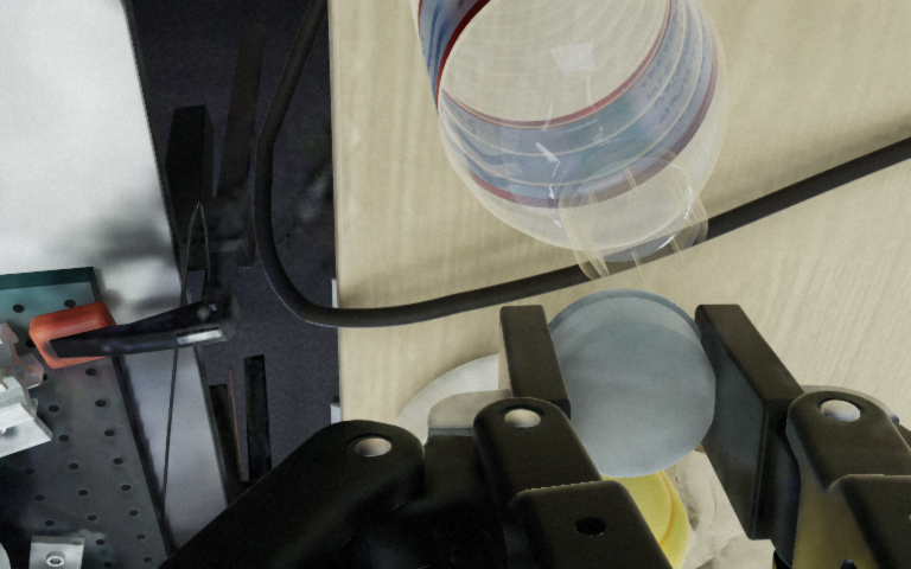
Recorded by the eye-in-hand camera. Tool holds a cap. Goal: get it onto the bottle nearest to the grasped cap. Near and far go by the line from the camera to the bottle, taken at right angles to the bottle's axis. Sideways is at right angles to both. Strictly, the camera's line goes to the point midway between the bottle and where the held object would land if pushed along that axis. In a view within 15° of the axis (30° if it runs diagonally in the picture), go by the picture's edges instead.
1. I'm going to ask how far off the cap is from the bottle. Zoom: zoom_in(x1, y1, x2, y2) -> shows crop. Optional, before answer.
zoom_in(290, 139, 720, 569)
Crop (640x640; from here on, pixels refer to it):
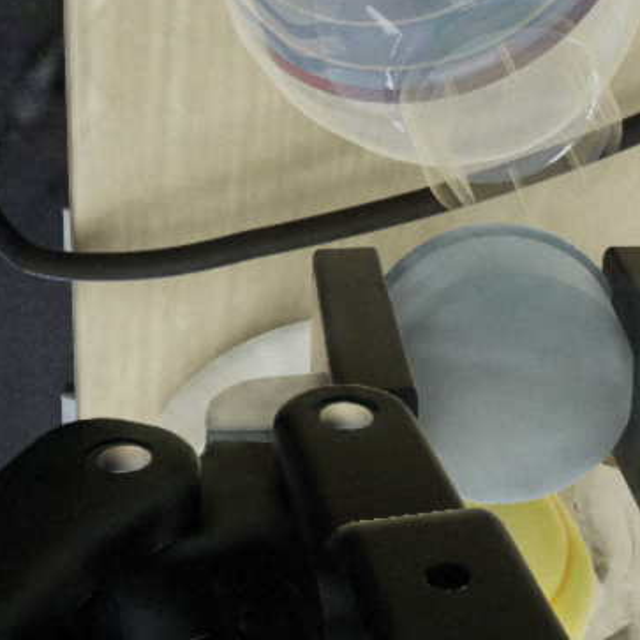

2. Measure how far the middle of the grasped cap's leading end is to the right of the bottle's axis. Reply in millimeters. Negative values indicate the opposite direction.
-12.0

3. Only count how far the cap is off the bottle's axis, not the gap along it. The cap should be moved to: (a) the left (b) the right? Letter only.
b

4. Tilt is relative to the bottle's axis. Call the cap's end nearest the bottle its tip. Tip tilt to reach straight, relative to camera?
21° toward the camera.

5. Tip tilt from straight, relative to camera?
21° away from the camera.

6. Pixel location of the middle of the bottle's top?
[524, 150]

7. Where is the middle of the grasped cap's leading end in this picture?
[489, 344]

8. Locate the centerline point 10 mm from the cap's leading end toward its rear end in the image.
[505, 386]

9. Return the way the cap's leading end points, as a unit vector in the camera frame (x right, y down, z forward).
[-0.02, -0.37, 0.93]

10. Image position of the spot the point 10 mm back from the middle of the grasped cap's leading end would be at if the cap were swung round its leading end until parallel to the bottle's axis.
[513, 412]

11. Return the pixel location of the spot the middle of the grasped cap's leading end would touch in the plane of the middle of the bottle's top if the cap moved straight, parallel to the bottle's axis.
[427, 169]

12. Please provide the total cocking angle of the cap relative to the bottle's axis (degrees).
21°
